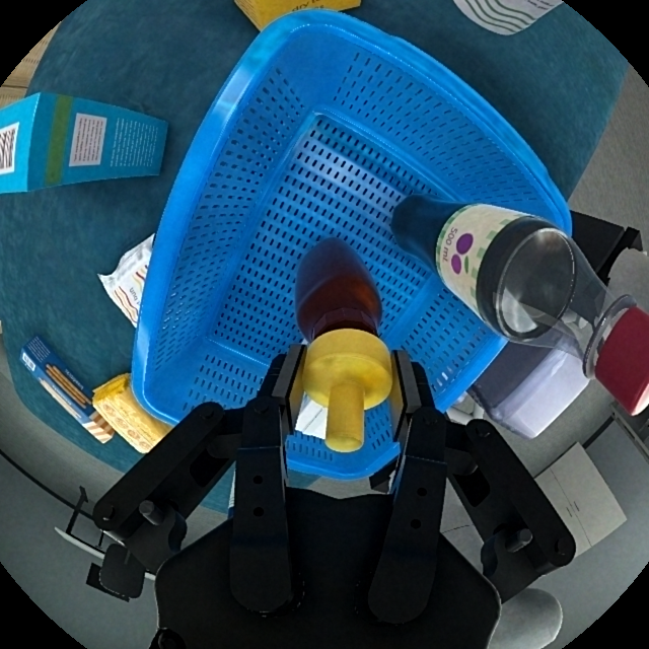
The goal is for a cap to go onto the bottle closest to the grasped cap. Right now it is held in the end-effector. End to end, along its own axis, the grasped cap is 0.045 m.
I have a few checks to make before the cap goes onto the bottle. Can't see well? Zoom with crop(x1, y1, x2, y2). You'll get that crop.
crop(250, 260, 460, 470)
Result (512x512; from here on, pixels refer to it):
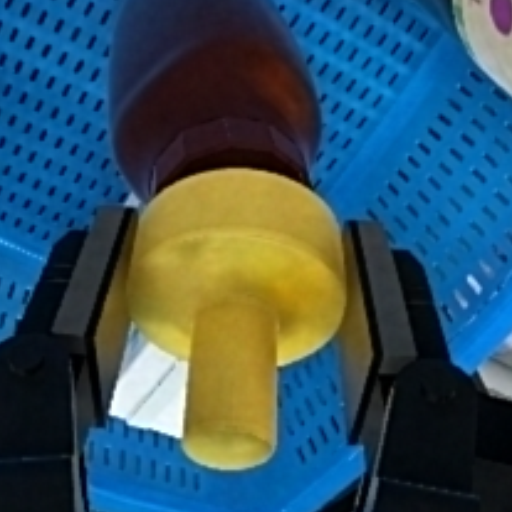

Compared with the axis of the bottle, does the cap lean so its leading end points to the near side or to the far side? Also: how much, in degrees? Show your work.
Leading end at (238, 246)
30 mm back along its center line: (232, 375)
If it were straight, that would be at (260, 355)
The difference has a component of 17.0 px to the far side
At about 4.08 px/mm, that's 17.0 / 4.08 = 4.2 mm
Its back end leans asin(4.2 / 30) = 8° that way, so its leading end points to the near side
Answer: Near side, 8 degrees

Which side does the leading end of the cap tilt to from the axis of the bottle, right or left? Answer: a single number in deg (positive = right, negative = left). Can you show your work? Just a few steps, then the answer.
Leading end at (238, 246)
30 mm back along its center line: (232, 375)
If it were straight, that would be at (260, 355)
The difference has a component of 31.4 px left
At about 6.09 px/mm, that's 31.4 / 6.09 = 5.2 mm
Its back end leans asin(5.2 / 30) = 10° that way, so its leading end points right
Answer: 10

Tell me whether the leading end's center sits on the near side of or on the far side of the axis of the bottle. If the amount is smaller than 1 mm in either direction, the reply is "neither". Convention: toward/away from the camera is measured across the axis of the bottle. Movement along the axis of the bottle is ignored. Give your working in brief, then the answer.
Leading end at (238, 246), bottle at (235, 215)
Gap along the axis ≈ 7.4 mm
Pushed straight on, it lands at (234, 225)
Its miss has a component of 9.9 px to the far side
Scale that way ≈ 4.0 px/mm
Offset = 9.9 / 4.0 = 2.5 mm
Answer: Far side
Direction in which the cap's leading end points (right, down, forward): [0.09, -0.62, 0.78]
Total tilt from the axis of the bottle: 13 degrees
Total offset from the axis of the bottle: 2.5 mm
